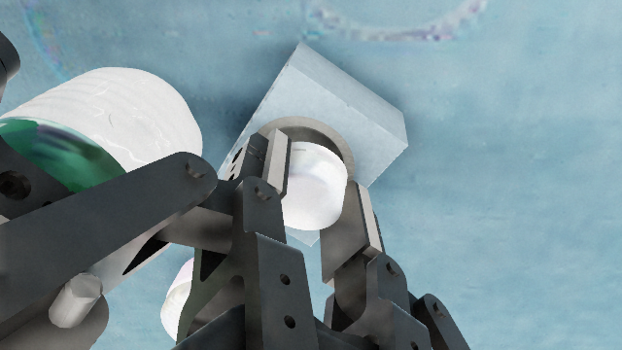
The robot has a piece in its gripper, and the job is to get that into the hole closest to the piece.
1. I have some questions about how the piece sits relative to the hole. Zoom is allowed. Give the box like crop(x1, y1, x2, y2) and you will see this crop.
crop(220, 70, 410, 260)
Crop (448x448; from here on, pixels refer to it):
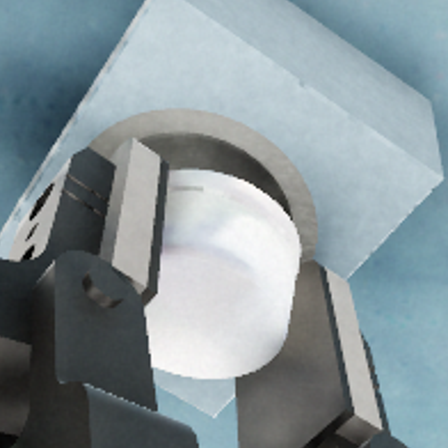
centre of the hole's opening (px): (190, 225)
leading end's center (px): (210, 234)
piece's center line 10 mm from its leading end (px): (199, 279)
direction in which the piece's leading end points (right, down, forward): [0.18, -0.71, 0.69]
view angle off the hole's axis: 33 deg
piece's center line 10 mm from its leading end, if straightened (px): (202, 269)
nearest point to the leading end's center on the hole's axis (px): (186, 240)
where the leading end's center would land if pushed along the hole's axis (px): (213, 219)

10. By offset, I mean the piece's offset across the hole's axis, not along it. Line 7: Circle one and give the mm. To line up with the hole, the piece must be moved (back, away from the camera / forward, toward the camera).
Back, away from the camera, 2.3 mm

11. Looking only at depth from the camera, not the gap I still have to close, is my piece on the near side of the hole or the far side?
It's on the near side.

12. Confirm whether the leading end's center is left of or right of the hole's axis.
right

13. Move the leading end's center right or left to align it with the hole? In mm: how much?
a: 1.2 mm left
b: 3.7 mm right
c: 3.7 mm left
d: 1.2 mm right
c

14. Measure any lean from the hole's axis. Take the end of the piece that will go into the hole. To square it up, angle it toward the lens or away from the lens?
Away from the lens
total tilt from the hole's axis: 12 deg
